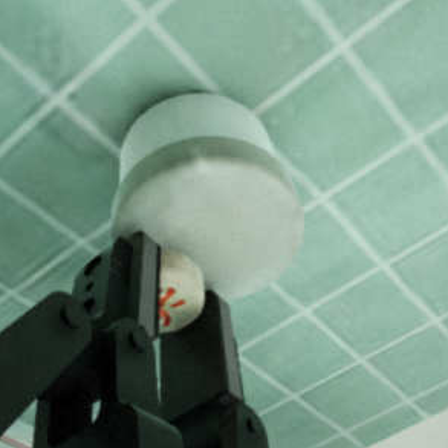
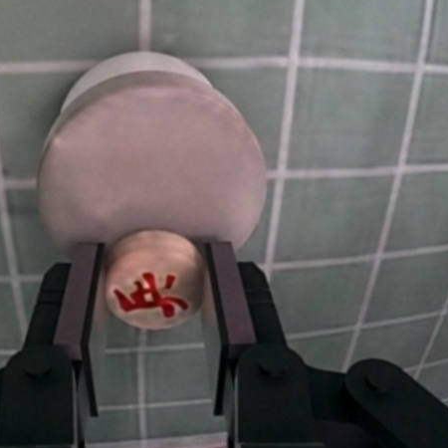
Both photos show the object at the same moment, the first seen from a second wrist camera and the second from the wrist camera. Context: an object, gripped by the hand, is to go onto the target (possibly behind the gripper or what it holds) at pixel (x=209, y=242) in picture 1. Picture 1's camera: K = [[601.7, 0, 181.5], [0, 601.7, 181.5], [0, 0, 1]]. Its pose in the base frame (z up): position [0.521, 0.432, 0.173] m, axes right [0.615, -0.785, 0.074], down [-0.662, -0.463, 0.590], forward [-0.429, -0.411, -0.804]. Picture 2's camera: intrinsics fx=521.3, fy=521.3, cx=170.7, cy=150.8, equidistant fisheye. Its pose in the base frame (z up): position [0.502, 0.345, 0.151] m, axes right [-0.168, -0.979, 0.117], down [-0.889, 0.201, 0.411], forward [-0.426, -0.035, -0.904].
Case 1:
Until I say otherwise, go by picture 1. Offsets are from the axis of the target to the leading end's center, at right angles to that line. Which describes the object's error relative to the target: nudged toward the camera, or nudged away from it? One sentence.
It's nudged away from the camera.

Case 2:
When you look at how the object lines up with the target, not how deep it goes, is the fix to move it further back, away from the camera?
No

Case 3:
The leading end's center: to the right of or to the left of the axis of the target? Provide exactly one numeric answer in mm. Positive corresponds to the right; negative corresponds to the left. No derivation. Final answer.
-15.3

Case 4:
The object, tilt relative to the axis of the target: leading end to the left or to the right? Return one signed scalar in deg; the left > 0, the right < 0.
-3

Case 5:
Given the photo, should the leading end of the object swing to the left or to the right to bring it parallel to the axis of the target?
Left

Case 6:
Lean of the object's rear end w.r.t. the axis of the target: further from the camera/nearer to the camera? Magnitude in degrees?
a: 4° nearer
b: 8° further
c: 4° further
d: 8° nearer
a

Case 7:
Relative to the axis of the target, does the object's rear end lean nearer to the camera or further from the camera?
Nearer
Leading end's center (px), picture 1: (160, 279)
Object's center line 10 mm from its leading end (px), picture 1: (160, 303)
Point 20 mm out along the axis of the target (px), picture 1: (217, 293)
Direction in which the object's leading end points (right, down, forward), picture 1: [-0.01, -0.54, 0.84]
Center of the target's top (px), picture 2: (154, 200)
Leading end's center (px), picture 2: (154, 268)
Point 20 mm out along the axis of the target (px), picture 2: (162, 248)
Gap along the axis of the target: 1.7 mm
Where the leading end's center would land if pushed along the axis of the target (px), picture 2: (153, 264)
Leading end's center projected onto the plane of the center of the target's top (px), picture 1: (160, 275)

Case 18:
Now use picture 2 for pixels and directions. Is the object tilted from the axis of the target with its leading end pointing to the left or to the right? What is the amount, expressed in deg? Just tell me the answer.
Right, 5°

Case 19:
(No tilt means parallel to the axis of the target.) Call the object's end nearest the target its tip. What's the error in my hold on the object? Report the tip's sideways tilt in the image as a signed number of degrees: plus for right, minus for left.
5°
